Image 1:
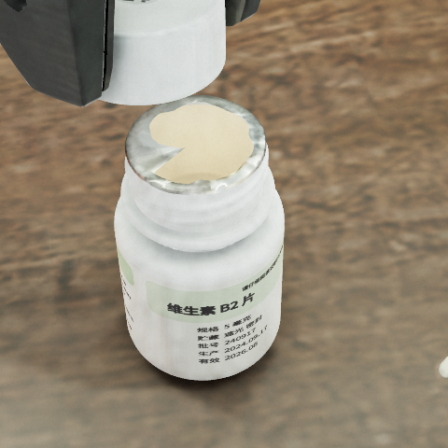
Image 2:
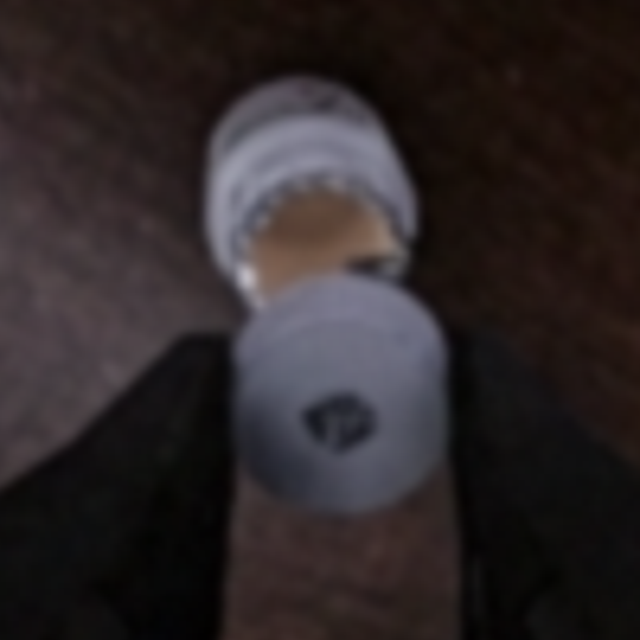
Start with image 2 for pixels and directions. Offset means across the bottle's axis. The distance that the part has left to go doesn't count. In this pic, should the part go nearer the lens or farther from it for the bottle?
Nearer

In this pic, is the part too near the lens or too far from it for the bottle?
Too far

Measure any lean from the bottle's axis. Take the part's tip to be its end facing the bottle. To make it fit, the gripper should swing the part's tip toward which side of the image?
Left

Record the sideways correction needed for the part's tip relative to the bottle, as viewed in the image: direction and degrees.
Left, 6.3°

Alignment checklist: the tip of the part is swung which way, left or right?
right

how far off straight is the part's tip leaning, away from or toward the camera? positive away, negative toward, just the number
-3.1°

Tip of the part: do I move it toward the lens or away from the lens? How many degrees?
Away from the lens, 3.1°
